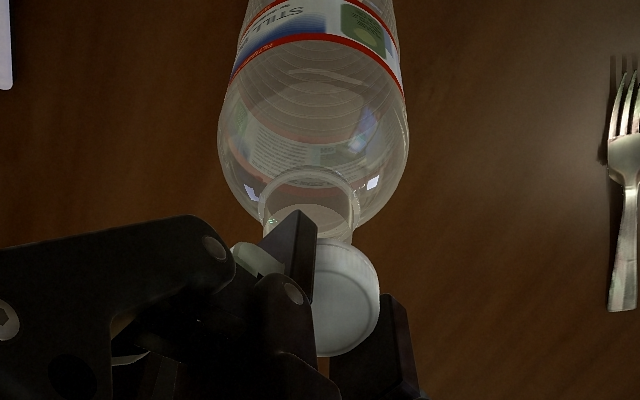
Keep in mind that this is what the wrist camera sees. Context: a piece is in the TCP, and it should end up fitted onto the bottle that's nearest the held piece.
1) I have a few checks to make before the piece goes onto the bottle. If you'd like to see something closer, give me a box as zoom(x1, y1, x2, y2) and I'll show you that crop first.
zoom(210, 170, 410, 370)
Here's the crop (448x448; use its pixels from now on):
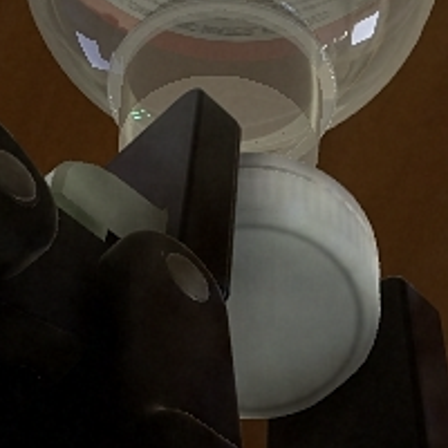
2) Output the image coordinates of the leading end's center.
(251, 262)
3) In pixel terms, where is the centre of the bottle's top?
(218, 152)
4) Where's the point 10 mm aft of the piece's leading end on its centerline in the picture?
(250, 311)
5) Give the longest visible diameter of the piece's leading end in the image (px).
251
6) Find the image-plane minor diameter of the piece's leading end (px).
214
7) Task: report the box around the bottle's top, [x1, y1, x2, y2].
[117, 74, 318, 223]
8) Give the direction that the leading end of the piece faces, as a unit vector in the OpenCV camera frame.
[0.02, -0.41, 0.91]
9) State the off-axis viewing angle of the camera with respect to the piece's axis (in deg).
32
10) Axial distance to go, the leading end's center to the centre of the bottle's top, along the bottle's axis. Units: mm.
17 mm
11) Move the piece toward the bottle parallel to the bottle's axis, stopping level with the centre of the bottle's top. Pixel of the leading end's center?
(254, 162)
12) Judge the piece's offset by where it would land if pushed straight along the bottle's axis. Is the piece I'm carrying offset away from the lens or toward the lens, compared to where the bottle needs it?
It's offset away from the lens.
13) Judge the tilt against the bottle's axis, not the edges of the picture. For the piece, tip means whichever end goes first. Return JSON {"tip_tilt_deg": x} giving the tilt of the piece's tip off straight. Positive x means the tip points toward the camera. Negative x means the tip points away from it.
{"tip_tilt_deg": -15}
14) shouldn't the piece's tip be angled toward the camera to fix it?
yes
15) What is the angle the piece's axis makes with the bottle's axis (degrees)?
15
